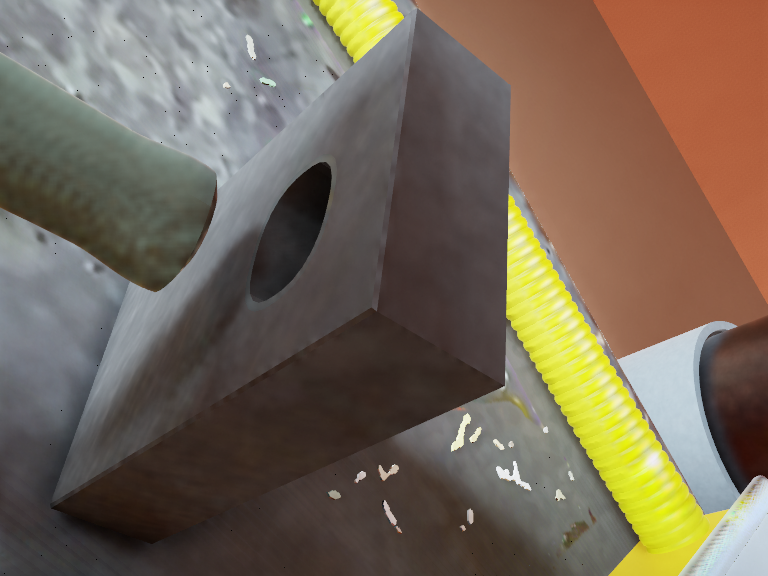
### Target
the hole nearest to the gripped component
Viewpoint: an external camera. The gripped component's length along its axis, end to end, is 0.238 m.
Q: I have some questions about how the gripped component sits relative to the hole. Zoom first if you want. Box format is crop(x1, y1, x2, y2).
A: crop(0, 70, 430, 500)
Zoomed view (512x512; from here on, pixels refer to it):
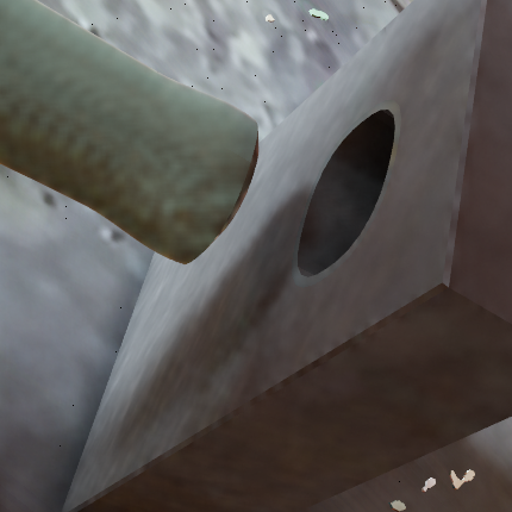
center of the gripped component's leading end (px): (227, 196)
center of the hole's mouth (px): (345, 191)
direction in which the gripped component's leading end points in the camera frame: [0.76, 0.45, 0.47]
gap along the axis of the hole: 11.7 mm
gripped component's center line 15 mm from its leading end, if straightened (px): (139, 147)
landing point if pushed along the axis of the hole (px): (290, 232)
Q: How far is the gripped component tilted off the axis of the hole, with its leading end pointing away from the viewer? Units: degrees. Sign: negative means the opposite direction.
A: 0
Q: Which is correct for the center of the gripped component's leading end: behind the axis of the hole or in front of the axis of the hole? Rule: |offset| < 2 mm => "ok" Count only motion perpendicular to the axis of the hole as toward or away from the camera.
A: behind
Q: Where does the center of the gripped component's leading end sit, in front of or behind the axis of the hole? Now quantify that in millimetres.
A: behind, 12.0 mm
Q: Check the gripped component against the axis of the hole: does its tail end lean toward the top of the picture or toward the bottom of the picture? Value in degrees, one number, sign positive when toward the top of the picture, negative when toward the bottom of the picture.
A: 0
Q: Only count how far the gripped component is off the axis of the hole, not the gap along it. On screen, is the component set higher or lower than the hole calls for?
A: lower
